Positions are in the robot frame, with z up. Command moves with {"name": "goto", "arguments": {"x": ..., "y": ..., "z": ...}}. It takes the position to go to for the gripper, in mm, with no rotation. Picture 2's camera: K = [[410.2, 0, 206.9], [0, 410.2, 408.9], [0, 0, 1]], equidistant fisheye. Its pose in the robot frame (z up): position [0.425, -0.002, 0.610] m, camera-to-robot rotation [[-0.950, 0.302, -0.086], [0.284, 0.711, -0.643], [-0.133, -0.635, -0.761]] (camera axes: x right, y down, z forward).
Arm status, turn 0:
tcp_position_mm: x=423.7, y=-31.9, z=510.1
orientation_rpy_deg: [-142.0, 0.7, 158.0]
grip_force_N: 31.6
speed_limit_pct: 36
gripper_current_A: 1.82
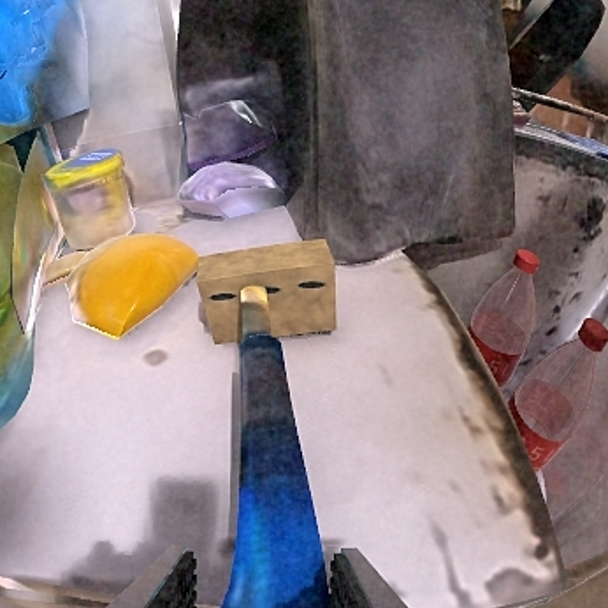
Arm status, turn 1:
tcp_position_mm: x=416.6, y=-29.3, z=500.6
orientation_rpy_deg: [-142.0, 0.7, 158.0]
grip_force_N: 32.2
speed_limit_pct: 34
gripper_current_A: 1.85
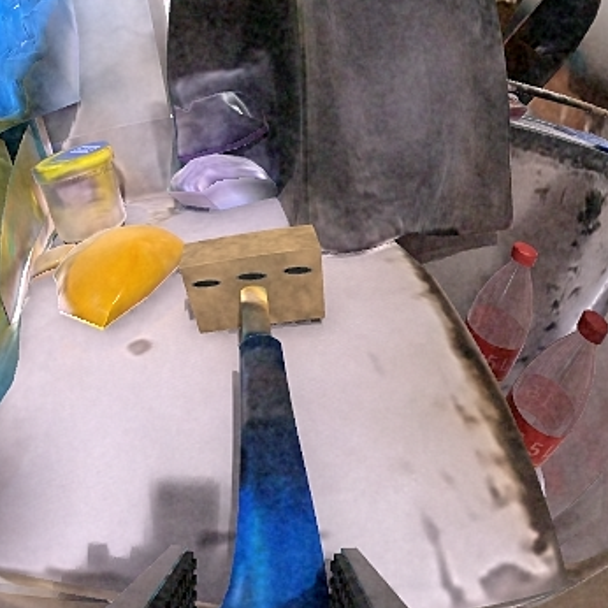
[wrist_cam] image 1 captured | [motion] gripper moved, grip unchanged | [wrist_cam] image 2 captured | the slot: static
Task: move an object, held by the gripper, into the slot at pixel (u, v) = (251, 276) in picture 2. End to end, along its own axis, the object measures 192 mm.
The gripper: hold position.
{"name": "goto", "arguments": {"x": 416.6, "y": -29.3, "z": 500.6}}

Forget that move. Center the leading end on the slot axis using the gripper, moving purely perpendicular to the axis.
{"name": "goto", "arguments": {"x": 417.0, "y": -29.4, "z": 505.2}}
